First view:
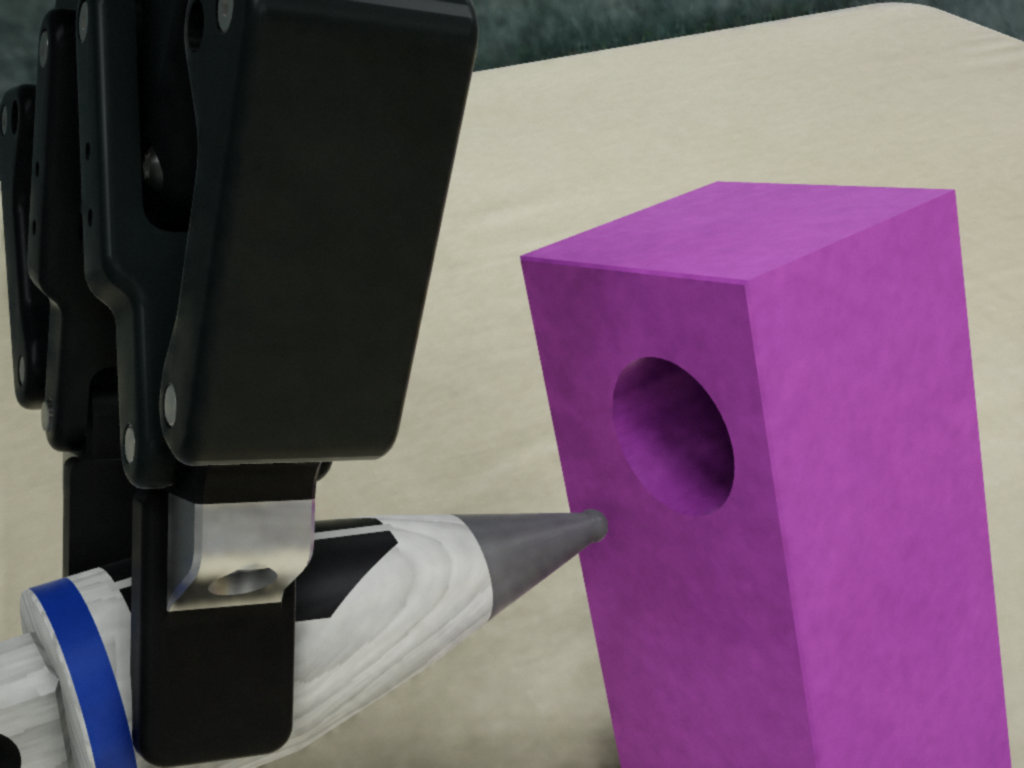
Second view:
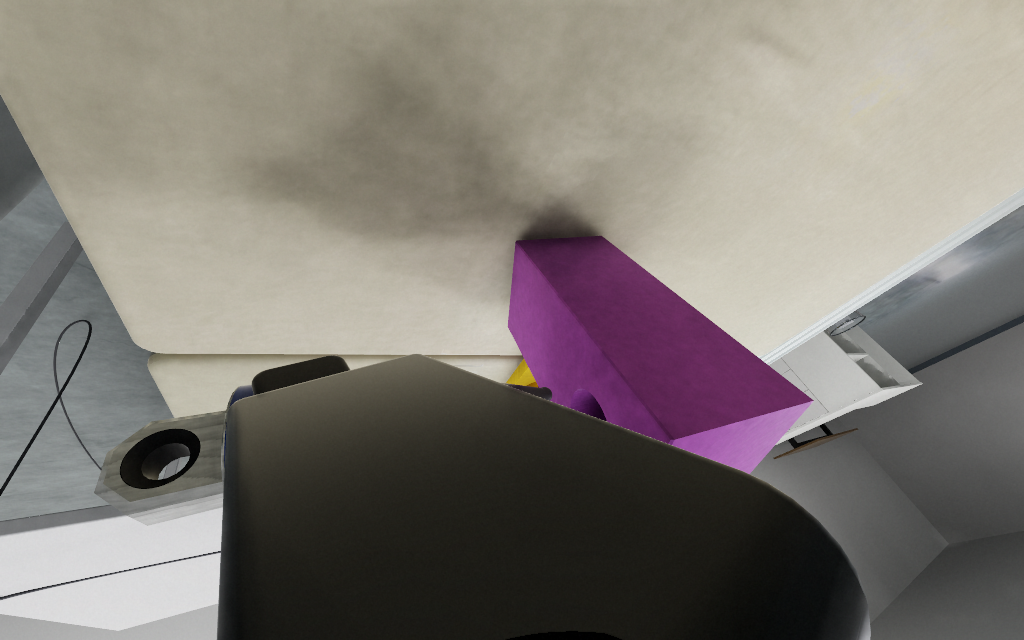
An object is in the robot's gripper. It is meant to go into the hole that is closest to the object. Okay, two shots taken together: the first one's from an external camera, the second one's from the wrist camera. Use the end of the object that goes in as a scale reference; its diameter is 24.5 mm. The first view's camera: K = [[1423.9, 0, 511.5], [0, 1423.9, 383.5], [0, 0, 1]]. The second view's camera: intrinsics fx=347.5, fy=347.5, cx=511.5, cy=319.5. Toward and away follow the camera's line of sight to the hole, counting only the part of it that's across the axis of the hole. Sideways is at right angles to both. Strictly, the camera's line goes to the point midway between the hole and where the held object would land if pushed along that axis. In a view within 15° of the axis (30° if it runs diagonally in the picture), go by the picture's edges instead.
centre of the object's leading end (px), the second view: [551, 393]
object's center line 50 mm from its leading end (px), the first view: [349, 608]
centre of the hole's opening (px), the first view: [671, 437]
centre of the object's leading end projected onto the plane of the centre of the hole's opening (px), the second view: [577, 388]
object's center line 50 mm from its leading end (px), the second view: [421, 418]
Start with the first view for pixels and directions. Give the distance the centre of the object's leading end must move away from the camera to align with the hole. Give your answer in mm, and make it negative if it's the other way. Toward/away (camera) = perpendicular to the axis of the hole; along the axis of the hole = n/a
-13.3
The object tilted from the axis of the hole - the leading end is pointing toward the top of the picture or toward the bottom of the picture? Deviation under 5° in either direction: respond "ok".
down
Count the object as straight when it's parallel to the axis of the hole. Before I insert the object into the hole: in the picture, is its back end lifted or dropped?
Lifted
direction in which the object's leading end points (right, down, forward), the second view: [0.90, -0.07, 0.44]
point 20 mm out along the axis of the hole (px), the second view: [540, 439]
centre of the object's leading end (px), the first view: [605, 521]
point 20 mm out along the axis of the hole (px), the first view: [585, 480]
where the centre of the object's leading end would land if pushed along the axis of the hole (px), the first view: [651, 496]
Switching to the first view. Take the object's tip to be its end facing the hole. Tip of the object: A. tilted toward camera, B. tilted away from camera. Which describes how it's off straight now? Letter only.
A
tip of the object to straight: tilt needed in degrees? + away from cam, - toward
+4°
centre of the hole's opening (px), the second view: [588, 427]
